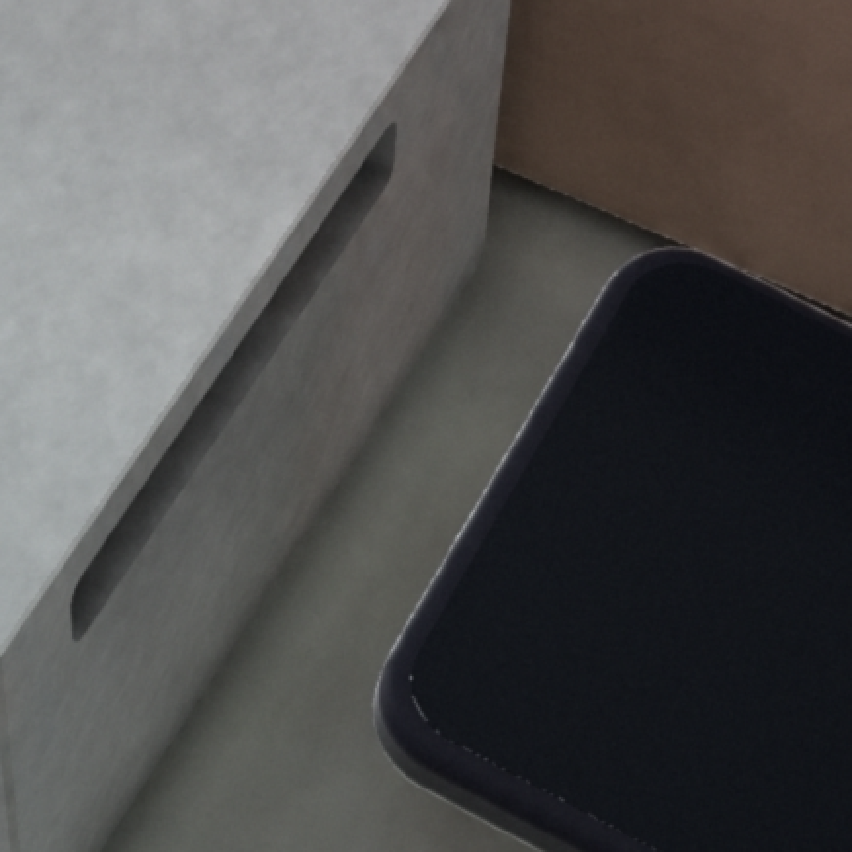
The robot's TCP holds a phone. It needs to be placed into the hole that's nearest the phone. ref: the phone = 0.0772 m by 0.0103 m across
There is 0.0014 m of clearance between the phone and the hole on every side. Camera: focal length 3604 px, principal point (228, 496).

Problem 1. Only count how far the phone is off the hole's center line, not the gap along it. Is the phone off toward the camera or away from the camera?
toward the camera

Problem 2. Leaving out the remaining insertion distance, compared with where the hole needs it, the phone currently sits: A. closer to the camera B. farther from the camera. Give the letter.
A

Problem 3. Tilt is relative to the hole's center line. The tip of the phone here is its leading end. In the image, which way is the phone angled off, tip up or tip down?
Tip up

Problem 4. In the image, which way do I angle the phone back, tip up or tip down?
Tip down

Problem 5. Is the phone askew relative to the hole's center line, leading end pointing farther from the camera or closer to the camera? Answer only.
Closer

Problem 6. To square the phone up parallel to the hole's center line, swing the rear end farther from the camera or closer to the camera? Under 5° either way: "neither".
Closer

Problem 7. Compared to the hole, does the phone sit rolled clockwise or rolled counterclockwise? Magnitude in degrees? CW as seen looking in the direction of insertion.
2° counterclockwise

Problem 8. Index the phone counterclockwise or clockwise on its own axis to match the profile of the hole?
Clockwise

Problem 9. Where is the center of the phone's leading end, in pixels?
(497, 474)

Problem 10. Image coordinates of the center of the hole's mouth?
(240, 372)

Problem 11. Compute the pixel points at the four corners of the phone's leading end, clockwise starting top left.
(628, 242), (613, 284), (358, 718), (369, 682)

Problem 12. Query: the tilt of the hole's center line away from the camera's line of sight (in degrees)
74

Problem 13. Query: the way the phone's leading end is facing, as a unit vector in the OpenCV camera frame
[-0.88, -0.46, 0.15]

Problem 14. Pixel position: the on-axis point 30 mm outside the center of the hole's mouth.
(462, 475)

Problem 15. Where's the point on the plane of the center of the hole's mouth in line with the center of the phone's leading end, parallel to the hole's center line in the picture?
(237, 355)

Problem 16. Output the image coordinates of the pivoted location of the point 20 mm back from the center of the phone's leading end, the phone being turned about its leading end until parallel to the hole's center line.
(652, 545)

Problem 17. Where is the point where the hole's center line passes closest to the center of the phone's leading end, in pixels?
(497, 491)
